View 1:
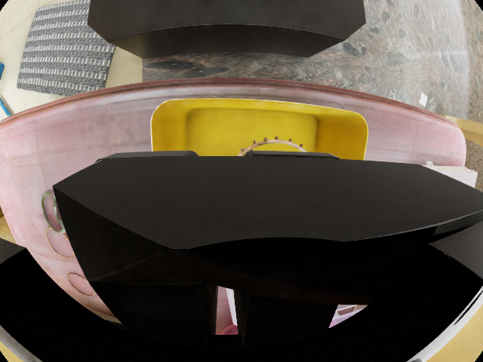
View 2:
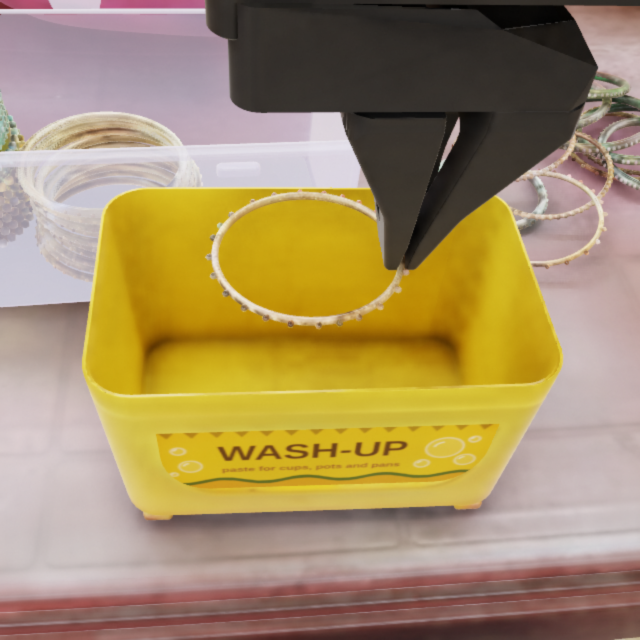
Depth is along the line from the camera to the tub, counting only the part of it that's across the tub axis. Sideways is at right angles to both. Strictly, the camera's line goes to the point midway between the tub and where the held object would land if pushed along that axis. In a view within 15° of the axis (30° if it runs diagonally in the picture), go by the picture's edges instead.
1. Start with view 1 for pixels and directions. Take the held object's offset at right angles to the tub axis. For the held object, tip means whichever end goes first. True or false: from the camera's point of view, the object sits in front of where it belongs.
False

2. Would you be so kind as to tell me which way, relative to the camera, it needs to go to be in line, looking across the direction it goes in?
Toward the camera
